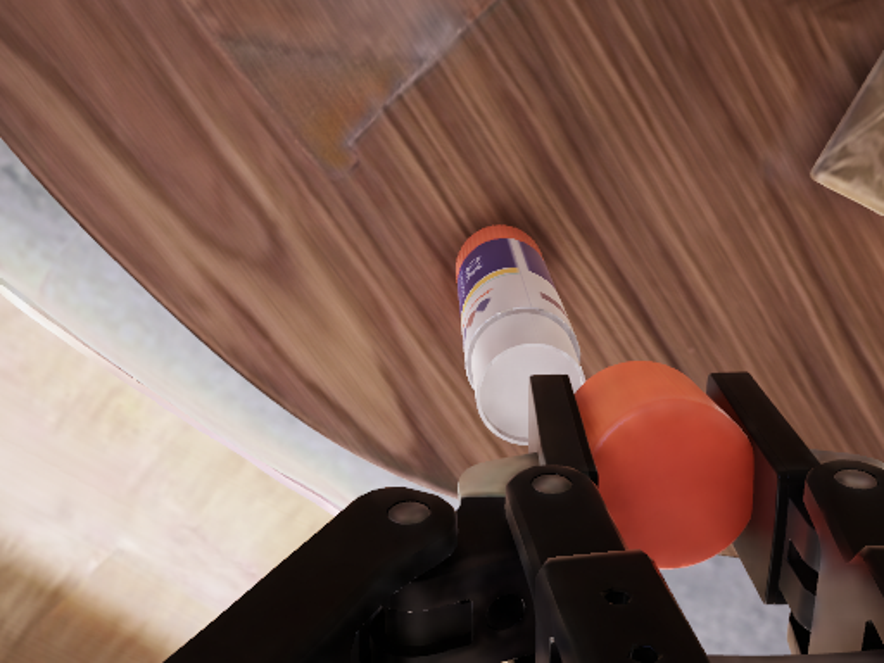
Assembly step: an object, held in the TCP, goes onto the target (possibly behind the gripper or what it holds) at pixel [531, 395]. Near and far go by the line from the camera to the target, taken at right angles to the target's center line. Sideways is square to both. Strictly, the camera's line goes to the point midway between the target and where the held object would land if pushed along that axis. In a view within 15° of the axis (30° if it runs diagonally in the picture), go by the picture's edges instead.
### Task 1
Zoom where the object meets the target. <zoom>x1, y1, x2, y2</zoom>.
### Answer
<zoom>440, 140, 880, 580</zoom>
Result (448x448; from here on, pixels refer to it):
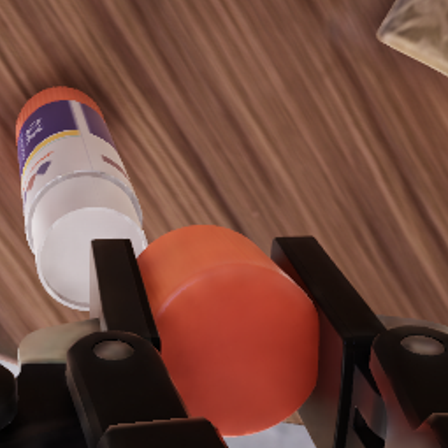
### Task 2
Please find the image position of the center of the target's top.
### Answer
x=93, y=260
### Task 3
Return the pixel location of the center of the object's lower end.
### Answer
x=199, y=301
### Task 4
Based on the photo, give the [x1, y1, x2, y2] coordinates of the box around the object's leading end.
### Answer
[120, 224, 278, 376]
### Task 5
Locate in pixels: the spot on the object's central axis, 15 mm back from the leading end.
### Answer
x=219, y=330
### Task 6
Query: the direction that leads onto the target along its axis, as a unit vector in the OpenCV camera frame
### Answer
[-0.02, -0.34, 0.94]
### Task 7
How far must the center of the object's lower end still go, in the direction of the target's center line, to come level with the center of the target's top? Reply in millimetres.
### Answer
38 mm
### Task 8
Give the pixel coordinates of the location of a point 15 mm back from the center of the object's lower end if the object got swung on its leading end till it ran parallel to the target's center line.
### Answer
x=219, y=344
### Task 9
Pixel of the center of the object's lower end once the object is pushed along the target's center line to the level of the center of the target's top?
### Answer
x=162, y=219
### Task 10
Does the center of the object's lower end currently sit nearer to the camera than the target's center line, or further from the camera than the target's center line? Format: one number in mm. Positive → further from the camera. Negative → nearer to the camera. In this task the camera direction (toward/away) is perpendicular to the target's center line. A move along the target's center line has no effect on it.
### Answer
-4
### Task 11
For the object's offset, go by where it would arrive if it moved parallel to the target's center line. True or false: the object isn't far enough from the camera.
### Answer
True
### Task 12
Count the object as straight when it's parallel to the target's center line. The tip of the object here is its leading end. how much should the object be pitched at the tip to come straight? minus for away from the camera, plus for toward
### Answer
+9°
